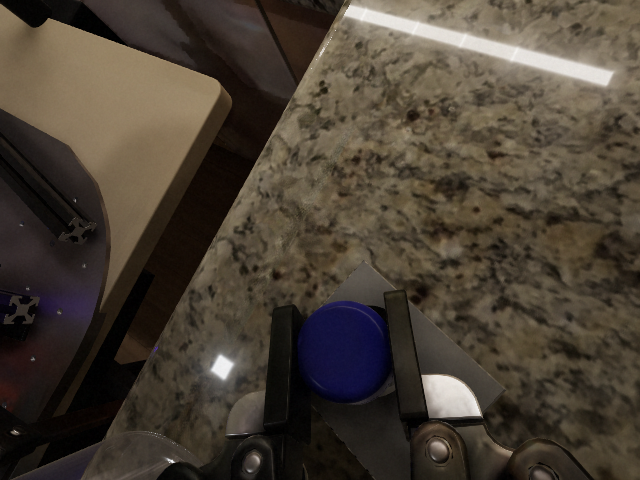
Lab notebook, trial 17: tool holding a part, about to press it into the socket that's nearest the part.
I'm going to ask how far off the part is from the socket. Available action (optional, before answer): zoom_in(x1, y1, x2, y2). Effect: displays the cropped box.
zoom_in(260, 240, 470, 450)
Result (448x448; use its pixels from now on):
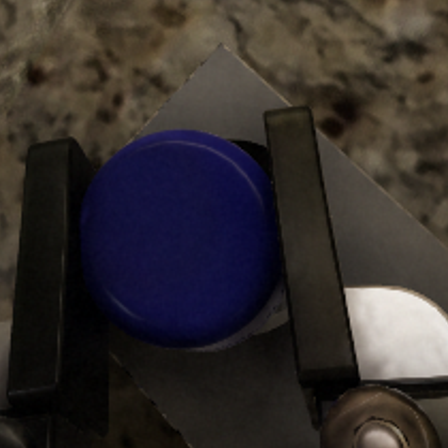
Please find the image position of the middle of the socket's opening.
(229, 234)
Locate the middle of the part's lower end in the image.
(198, 251)
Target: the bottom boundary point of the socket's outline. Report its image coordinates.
(232, 336)
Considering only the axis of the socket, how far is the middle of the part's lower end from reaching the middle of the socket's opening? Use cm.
Unclear when looking along the axis: about 0 to 1 cm. A look from the side would help.
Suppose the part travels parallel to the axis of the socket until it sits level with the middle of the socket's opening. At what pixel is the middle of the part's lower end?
(204, 246)
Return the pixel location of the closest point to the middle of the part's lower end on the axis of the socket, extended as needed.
(224, 239)
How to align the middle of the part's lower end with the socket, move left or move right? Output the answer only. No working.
Right
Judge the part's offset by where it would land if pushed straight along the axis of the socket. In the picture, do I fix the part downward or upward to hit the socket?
Fix it upward in the picture.
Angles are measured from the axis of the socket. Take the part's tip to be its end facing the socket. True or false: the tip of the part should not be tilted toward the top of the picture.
False
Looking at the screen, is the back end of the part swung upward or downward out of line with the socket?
upward
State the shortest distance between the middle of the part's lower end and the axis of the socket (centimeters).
0.5
